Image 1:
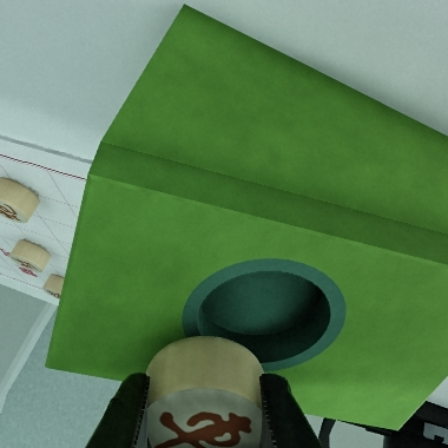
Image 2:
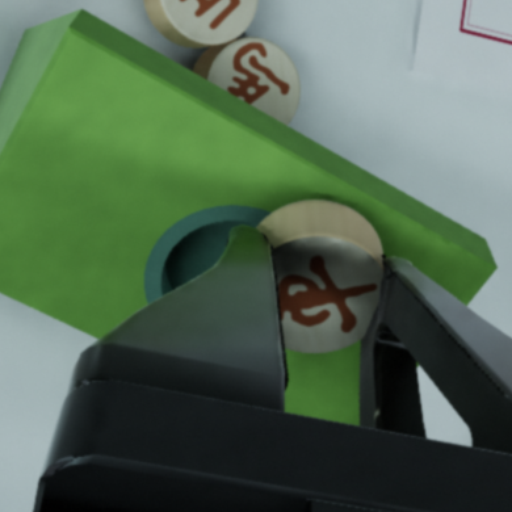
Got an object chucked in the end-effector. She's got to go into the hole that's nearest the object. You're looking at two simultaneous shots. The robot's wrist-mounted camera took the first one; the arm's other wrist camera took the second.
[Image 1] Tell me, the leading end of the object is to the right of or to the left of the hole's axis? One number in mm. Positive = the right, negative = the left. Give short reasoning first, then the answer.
Leading end at (205, 376), hole at (263, 320)
Gap along the axis ≈ 4.4 mm
Pushed straight in, it lands at (205, 358)
Its miss has a component of 61.3 px to the left
Scale that way ≈ 4.72 px/mm
Offset = 61.3 / 4.72 = 13.0 mm
Answer: -13.0
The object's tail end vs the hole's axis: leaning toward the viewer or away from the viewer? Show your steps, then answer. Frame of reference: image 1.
Leading end at (205, 376)
10 mm back along its center line: (204, 421)
If it were straight, that would be at (205, 423)
The difference has a component of 2.4 px toward the viewer
At about 3.03 px/mm, that's 2.4 / 3.03 = 0.8 mm
Its tail end leans asin(0.8 / 10) = 5° that way, so its leading end points away from the viewer
Answer: Toward
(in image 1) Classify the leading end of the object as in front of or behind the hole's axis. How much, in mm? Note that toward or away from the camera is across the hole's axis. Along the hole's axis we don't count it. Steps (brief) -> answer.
Image 1: leading end at (205, 376), hole at (263, 320)
Image 2: leading end at (313, 256), hole at (234, 285)
Let g be the gap along the axis, d the offset away from image 1's camera, and s the offset to the right in image 1
s ≈ -13.0 mm
In image 1 it looks 9.7 mm out along the axis: 0.76 g + 0.64 d + 0.05 s = 9.7
In image 2 it looks -6.3 mm out along the axis: 0.52 g - 0.85 d - 0.06 s = -6.3
Solving: g = 4.4 mm, d = 11.0 mm
Answer: 11.0 mm behind
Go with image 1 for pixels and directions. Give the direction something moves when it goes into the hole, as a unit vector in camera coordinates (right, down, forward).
[-0.02, -0.51, 0.86]
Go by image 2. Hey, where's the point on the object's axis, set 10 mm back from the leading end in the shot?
(315, 289)
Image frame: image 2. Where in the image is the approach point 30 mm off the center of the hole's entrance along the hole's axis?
(226, 384)
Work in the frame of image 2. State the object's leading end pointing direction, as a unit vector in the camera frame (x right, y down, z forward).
[-0.06, -0.49, 0.87]
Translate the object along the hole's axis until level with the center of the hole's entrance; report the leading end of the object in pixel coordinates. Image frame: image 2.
(312, 244)
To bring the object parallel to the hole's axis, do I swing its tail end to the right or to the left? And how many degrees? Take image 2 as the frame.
0°
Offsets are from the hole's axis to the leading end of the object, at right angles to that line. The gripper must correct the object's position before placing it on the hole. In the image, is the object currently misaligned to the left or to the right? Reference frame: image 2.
To the right
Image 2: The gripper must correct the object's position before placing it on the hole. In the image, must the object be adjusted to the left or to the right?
To the left
